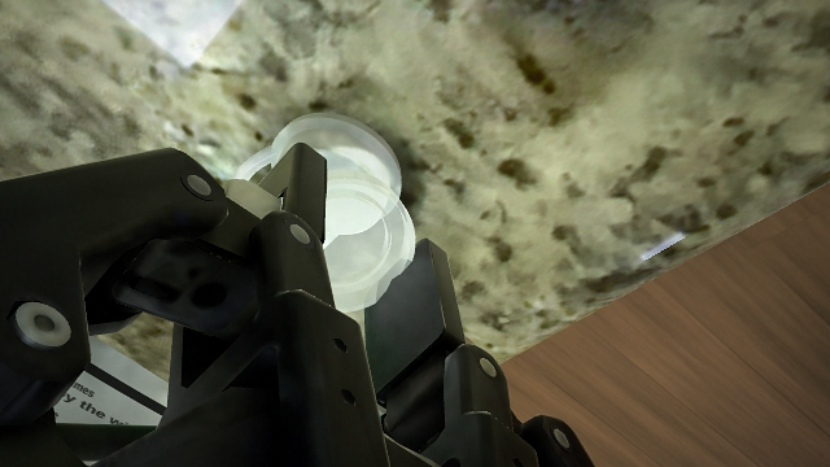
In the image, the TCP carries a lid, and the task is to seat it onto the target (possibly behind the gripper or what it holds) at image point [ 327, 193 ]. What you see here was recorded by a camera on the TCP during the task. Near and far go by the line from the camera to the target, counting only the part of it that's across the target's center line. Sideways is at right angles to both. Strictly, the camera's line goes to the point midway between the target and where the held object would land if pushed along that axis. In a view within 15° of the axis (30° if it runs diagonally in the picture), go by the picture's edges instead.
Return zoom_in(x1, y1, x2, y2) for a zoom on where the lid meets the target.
zoom_in(210, 70, 460, 320)
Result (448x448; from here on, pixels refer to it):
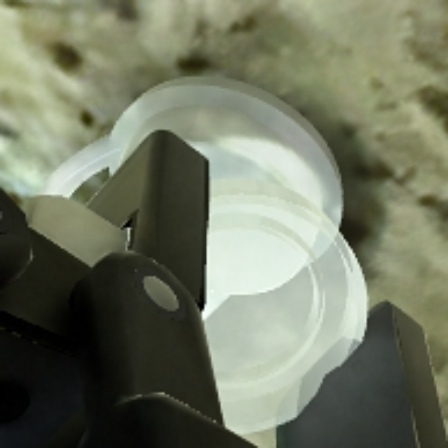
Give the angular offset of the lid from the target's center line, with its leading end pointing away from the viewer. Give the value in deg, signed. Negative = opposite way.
+24
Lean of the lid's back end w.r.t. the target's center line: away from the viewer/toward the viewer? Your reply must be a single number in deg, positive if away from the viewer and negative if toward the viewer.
-24
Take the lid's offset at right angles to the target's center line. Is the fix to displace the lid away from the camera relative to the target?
No
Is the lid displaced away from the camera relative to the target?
Yes
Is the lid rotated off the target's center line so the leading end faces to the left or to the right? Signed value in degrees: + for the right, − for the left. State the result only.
-13
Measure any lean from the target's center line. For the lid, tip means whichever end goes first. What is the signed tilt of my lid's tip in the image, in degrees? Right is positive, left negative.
-13°
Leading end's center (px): [230, 294]
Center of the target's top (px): [210, 220]
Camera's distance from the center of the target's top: 18.7 cm
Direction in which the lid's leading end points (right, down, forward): [-0.18, -0.41, 0.90]
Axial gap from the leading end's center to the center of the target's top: 10 mm
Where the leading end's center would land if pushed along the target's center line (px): [249, 245]
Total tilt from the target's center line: 27°
